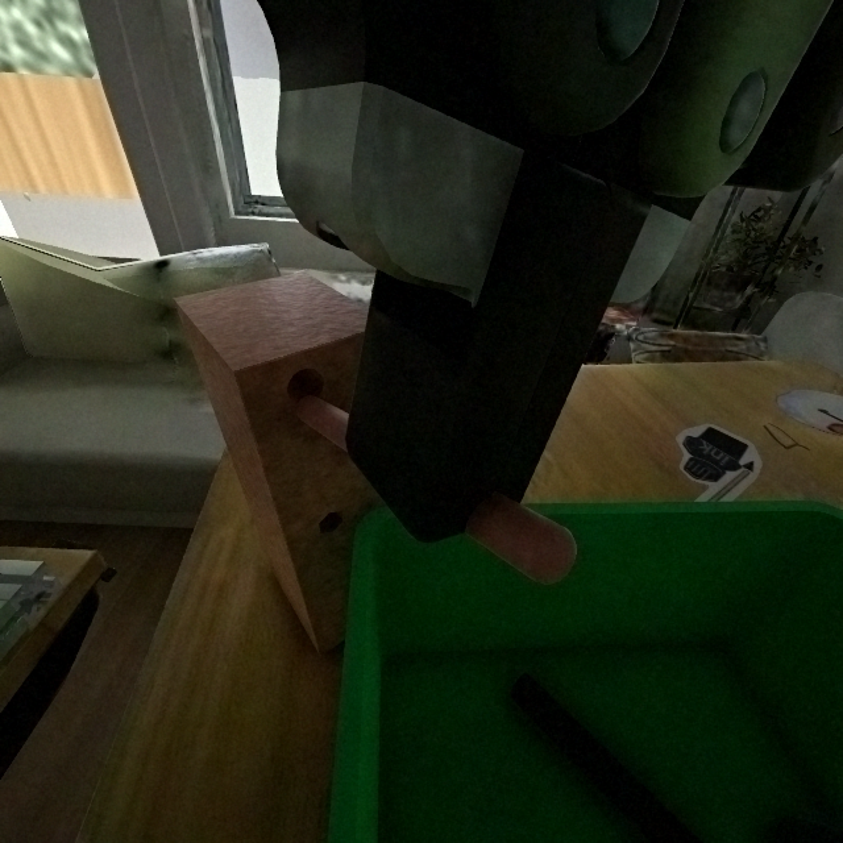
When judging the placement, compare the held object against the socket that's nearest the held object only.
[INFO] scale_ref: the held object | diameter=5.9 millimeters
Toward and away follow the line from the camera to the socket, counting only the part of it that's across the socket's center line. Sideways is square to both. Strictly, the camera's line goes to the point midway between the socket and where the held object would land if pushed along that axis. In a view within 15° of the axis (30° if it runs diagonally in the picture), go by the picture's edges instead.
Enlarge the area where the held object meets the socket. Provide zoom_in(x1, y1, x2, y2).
zoom_in(220, 330, 390, 500)
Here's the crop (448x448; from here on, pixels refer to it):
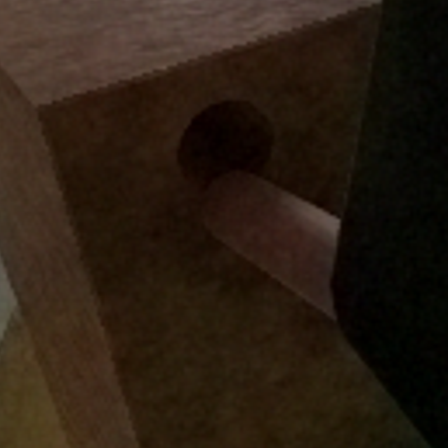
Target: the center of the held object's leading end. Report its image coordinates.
[230, 202]
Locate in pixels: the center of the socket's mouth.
[227, 146]
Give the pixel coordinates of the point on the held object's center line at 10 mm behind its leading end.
[279, 232]
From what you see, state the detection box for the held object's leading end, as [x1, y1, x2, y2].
[195, 167, 264, 236]
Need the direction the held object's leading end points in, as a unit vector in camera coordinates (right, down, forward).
[-0.58, -0.25, 0.77]
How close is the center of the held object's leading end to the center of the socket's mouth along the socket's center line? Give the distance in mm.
1.3 mm
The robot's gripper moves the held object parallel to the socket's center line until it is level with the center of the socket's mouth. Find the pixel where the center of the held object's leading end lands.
[223, 195]
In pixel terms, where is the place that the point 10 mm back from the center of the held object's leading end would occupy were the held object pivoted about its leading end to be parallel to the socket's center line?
[288, 263]
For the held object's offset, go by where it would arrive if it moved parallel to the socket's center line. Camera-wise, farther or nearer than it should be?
Farther
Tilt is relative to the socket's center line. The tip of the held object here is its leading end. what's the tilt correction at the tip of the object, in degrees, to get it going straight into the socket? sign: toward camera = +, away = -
+15°
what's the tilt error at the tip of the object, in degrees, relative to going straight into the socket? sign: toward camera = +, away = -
-15°
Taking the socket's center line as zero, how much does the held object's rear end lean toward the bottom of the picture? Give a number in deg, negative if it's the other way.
-7
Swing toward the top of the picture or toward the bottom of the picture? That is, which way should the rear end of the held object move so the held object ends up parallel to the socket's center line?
Down
